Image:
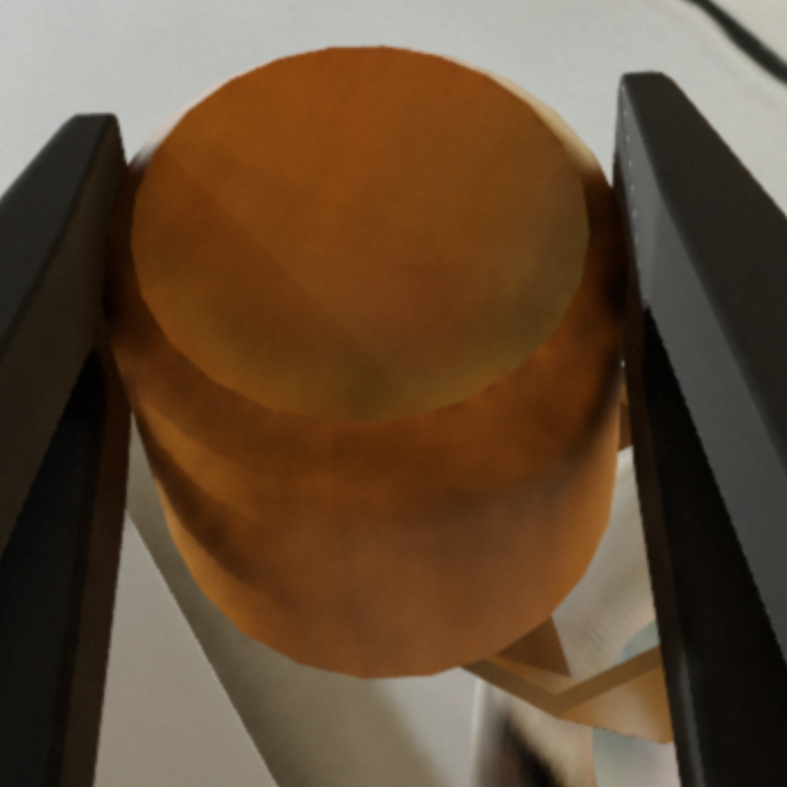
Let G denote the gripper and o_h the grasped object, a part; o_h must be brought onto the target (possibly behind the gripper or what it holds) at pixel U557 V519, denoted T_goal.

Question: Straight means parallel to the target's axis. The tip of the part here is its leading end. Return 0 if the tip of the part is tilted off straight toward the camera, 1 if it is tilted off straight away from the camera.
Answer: 1
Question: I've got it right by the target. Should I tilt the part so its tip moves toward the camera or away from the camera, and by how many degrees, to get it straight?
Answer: Tip toward the camera, 17°
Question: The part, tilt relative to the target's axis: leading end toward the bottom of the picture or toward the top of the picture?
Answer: Down
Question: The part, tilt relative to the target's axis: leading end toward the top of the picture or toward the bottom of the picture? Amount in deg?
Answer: Down, 26 deg
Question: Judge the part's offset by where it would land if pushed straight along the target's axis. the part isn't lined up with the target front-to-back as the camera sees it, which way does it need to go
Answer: forward, toward the camera
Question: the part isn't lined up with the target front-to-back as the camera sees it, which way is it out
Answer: back, away from the camera
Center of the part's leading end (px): (389, 446)
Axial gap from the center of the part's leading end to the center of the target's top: 20 mm
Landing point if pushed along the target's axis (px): (498, 498)
